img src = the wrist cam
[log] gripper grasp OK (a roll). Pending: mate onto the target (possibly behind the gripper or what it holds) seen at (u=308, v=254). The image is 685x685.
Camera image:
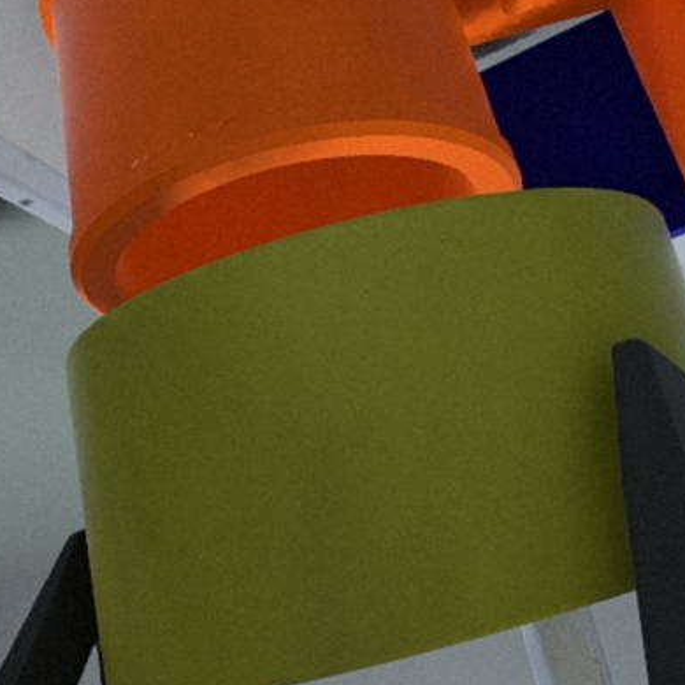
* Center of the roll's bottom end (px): (373, 306)
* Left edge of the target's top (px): (85, 308)
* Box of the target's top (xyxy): [76, 131, 518, 341]
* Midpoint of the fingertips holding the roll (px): (336, 458)
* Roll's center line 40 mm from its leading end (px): (437, 567)
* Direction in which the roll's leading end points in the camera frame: [-0.24, -0.91, 0.33]
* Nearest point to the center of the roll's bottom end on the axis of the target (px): (323, 321)
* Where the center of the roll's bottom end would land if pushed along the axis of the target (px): (356, 240)
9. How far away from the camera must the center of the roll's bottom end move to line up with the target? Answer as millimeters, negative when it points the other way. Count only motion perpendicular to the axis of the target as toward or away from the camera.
0.9
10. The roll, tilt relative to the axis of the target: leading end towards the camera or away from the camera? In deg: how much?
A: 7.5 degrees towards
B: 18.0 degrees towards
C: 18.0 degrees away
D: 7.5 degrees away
A
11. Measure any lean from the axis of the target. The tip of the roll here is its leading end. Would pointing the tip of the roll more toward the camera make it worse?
Yes
